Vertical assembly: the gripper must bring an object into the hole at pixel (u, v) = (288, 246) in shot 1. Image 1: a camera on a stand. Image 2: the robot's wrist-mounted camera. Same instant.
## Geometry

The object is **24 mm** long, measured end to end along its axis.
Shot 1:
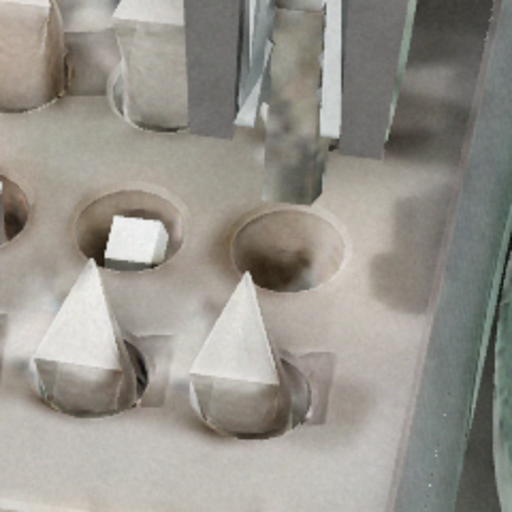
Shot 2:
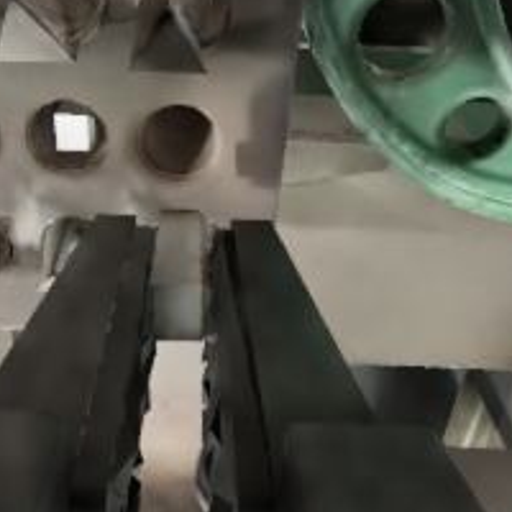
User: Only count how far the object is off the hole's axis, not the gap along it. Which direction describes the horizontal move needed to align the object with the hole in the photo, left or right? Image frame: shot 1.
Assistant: Left
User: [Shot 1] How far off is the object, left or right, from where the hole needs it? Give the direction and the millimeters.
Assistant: 0.6 mm right
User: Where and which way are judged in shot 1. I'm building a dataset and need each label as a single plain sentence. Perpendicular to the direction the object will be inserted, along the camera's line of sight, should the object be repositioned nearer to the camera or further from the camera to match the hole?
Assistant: It should be repositioned further from the camera.
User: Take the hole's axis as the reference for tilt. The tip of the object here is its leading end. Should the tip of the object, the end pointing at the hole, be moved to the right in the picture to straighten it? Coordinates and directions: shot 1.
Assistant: Yes
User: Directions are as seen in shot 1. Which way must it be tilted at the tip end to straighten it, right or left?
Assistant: right
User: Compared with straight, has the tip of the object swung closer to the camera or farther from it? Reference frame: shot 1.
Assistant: closer
